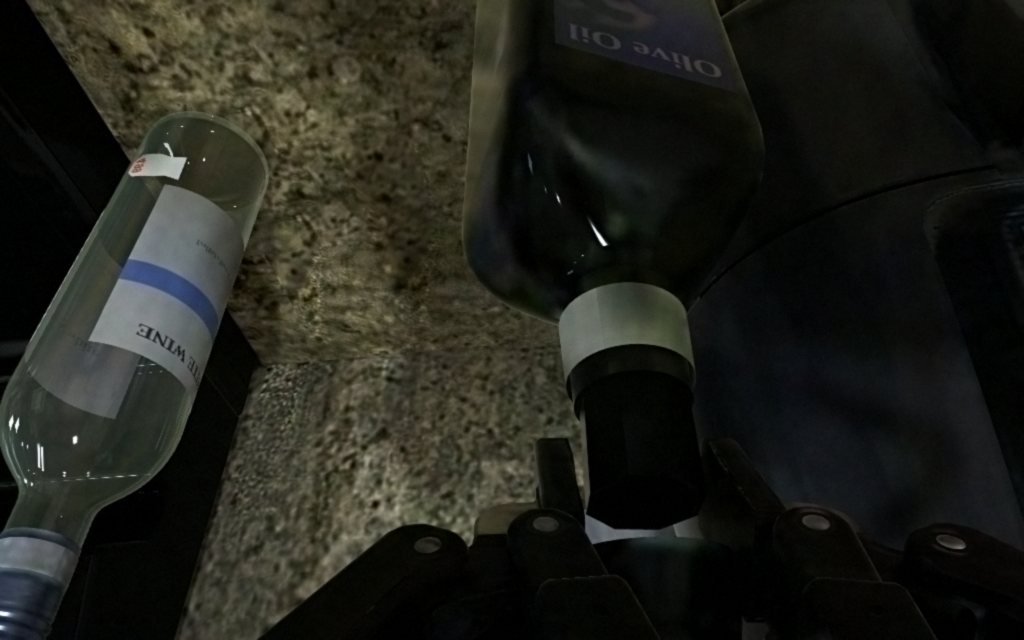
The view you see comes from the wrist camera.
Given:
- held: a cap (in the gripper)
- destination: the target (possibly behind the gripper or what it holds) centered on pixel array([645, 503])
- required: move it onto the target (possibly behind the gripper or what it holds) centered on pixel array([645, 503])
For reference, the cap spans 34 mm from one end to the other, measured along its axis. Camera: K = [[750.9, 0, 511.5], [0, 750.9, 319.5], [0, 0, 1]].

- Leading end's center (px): [650, 556]
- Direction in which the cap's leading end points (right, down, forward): [0.00, -0.87, 0.50]
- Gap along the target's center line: 13.4 mm
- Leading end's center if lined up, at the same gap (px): [653, 565]
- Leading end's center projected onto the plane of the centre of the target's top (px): [642, 493]
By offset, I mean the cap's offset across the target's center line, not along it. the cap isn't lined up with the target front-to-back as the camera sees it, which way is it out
forward, toward the camera
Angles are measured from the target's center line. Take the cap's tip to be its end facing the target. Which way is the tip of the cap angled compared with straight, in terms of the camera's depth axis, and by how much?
Toward the camera, 11°
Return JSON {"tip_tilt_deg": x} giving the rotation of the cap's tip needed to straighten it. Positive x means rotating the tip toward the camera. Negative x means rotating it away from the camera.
{"tip_tilt_deg": -11}
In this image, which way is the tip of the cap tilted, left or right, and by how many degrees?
Right, 2 degrees
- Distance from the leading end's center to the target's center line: 4.6 mm
